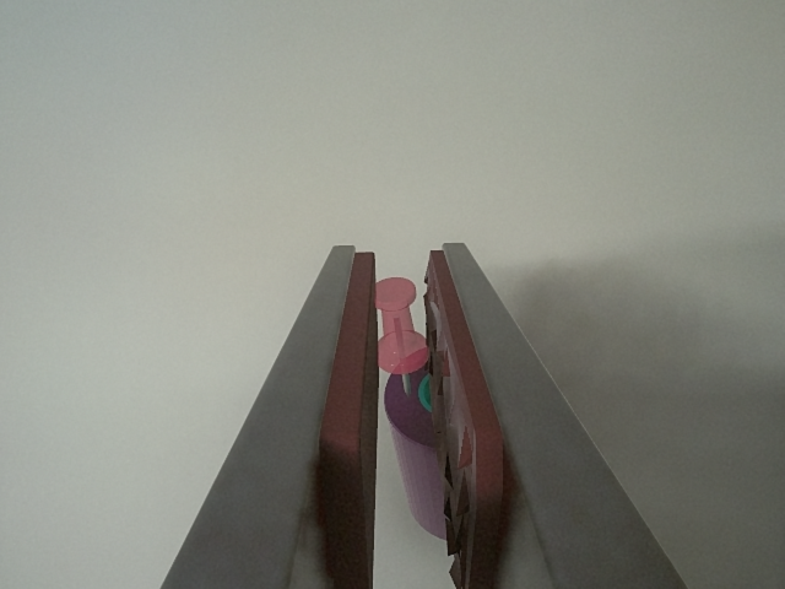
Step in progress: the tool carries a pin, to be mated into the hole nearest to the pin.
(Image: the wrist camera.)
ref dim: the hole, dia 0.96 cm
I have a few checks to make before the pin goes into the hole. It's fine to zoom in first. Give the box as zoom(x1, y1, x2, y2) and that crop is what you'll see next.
zoom(310, 250, 550, 490)
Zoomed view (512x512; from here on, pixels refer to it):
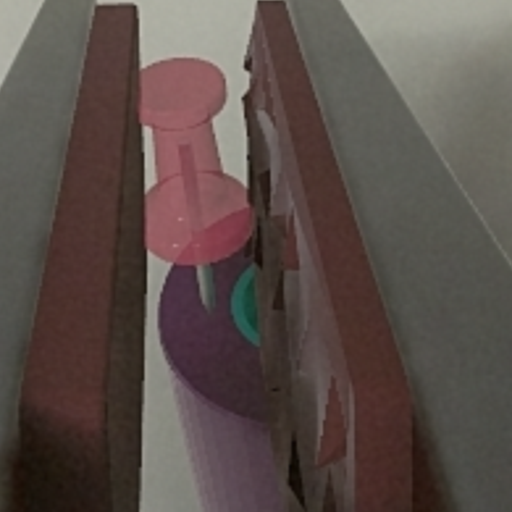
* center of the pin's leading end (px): (211, 320)
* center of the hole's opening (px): (298, 300)
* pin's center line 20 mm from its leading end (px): (181, 125)
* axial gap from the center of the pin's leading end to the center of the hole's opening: 2.5 mm
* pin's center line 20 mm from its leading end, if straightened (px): (179, 142)
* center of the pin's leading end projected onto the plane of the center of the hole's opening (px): (215, 338)

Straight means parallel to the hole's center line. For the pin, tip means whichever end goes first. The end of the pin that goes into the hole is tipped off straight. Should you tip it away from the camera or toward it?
away

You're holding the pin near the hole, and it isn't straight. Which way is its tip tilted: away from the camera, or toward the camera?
toward

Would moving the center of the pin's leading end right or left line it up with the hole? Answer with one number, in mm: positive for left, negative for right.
-7.4

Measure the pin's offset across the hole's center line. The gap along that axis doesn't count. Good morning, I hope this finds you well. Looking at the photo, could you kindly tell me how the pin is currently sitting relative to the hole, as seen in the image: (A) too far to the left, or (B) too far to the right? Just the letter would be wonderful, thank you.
A

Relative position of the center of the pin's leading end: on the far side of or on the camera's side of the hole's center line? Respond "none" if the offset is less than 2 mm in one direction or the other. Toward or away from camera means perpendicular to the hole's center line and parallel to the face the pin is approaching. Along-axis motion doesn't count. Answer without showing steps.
camera's side

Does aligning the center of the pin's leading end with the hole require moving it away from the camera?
yes
